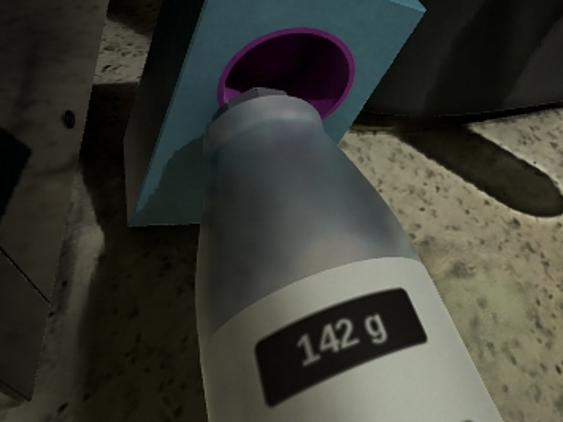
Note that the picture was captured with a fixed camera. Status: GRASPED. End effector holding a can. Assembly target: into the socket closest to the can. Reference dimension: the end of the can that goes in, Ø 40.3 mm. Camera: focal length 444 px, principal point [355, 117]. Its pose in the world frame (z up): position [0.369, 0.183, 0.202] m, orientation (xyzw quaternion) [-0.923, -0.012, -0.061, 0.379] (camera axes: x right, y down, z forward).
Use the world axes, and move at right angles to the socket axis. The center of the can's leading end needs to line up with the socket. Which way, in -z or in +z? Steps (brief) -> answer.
Move right ≈ 12.7 mm, along [0.91, 0.33, 0.24]
Move away from the camera ≈ -4.7 mm, along [0.23, 0.08, -0.97]
z: 12.7 × 0.24 + -4.7 × -0.97 = 7.6 mm
Final answer: +z
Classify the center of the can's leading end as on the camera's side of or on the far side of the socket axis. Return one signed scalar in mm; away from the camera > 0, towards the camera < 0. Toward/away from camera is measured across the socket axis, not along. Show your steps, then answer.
Leading end at [257, 116], socket at [289, 87]
Gap along the axis ≈ 2.8 mm
Pushed straight in, it lands at [255, 110]
Its miss has a component of 10.5 px away from the camera
Scale that way ≈ 2.22 px/mm
Offset = 10.5 / 2.22 = 4.7 mm
Final answer: 4.7
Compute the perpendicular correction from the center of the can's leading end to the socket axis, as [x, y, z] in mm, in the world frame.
[10.5, 3.8, 7.7]
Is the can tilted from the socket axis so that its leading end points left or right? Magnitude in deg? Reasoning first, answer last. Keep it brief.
Leading end at [257, 116]
50 mm back along its center line: [302, 255]
If it were straight, that would be at [302, 255]
The difference has a component of 0.6 px left
At about 4.12 px/mm, that's 0.6 / 4.12 = 0.1 mm
Its tail end leans asin(0.1 / 50) = 0° that way
Final answer: 0°
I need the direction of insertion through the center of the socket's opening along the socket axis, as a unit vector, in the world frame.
[-0.34, 0.94, 0.00]
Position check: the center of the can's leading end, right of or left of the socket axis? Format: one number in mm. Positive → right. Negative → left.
-12.7
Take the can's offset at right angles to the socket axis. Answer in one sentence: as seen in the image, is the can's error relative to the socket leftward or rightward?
Its error is leftward.
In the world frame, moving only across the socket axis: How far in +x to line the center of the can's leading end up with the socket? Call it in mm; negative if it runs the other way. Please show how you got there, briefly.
Move right ≈ 12.7 mm, along [0.91, 0.33, 0.24]
Move away from the camera ≈ -4.7 mm, along [0.23, 0.08, -0.97]
x: 12.7 × 0.91 + -4.7 × 0.23 = 10.5 mm
Final answer: 10.5
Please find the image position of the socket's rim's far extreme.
[302, 126]
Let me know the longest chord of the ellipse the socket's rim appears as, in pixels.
130
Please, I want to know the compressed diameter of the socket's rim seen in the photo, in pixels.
93
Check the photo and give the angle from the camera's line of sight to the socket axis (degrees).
44
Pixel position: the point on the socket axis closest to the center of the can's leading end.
[291, 92]
